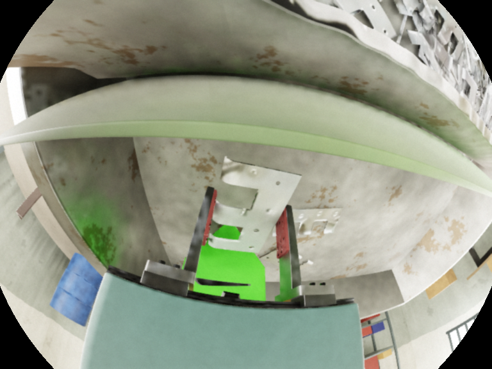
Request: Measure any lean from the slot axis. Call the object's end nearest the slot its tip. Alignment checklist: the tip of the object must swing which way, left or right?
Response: right
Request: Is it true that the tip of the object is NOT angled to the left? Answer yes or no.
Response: no
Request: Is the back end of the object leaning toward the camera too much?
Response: Yes
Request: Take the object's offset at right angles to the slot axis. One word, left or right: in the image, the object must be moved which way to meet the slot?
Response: left
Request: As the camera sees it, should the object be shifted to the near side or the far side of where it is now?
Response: the near side
